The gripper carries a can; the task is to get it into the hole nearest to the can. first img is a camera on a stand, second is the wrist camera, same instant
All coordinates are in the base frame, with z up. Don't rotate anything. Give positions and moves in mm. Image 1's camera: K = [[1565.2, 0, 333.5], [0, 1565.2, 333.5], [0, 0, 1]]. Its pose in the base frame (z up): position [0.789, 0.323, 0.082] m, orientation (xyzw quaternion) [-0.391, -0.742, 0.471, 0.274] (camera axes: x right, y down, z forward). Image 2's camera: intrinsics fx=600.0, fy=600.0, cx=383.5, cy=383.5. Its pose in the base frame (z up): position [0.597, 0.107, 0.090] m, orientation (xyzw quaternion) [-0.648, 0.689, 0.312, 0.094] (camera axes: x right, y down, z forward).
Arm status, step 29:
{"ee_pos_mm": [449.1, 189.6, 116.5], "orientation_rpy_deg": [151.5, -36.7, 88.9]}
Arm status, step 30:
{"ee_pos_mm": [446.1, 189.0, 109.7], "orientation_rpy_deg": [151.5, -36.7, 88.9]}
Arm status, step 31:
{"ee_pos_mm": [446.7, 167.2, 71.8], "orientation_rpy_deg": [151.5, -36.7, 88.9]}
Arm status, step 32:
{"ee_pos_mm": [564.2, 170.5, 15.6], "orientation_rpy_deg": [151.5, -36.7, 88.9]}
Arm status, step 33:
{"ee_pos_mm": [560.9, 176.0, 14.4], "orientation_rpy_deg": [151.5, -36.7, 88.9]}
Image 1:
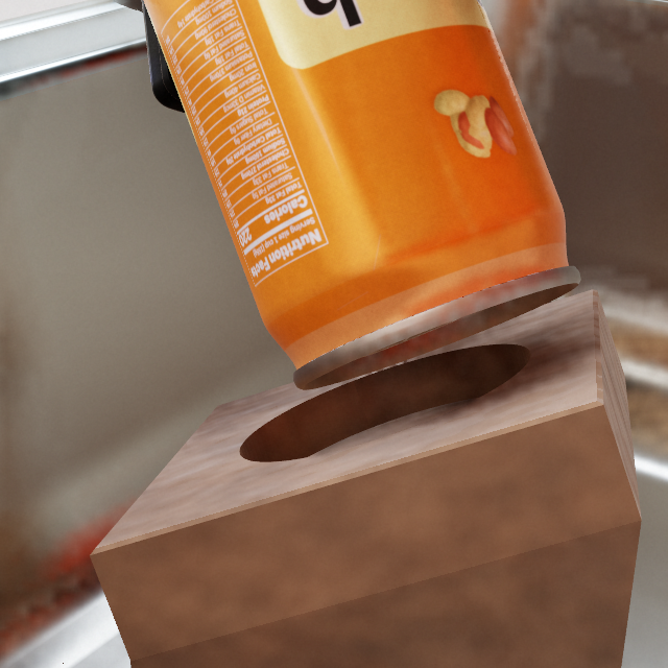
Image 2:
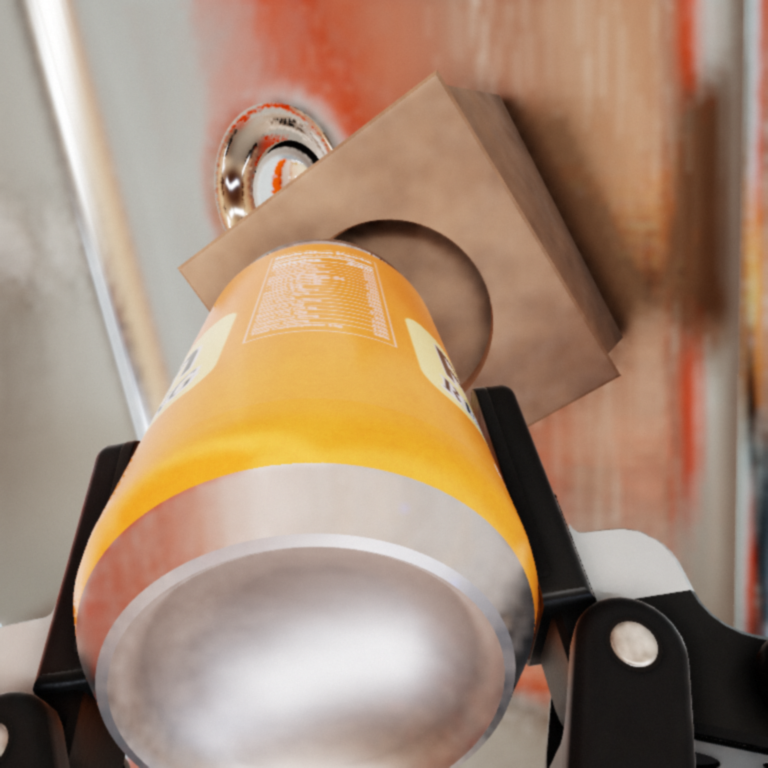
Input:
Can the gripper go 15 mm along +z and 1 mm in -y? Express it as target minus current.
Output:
[0.0, -1.0, 15.0]

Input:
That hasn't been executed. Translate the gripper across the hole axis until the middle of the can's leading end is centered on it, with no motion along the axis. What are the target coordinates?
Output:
[560.6, 161.3, 7.3]
